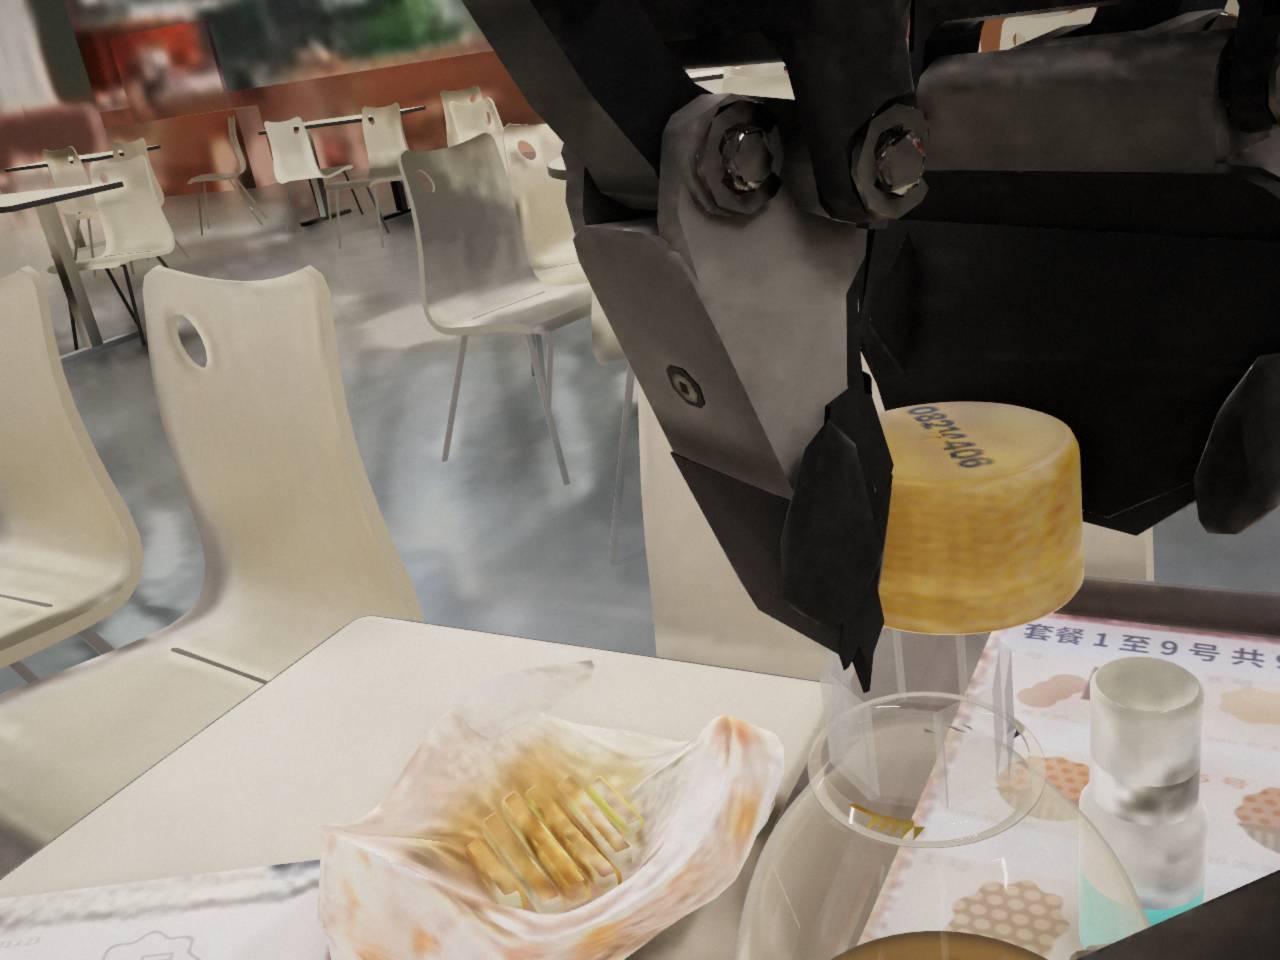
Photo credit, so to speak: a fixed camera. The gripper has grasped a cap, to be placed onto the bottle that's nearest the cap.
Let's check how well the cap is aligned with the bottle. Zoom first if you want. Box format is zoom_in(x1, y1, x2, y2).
zoom_in(620, 380, 1080, 840)
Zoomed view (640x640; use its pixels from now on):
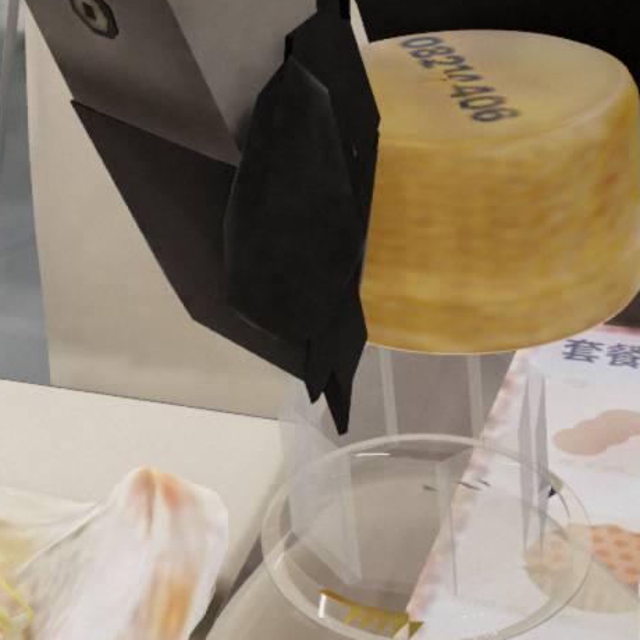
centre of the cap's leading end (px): [460, 271]
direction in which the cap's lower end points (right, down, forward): [0.15, 0.93, 0.35]
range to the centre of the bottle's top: 14.4 cm
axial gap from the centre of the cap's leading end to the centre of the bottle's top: 13.6 mm
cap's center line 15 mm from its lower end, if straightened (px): [451, 108]
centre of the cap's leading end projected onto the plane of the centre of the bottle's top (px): [467, 406]
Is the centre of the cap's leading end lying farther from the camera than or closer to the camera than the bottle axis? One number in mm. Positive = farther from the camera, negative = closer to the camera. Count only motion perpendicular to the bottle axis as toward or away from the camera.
-2.4
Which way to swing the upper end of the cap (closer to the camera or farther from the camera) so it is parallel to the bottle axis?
closer
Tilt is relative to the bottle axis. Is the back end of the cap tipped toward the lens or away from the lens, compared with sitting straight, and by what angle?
Away from the lens, 3°
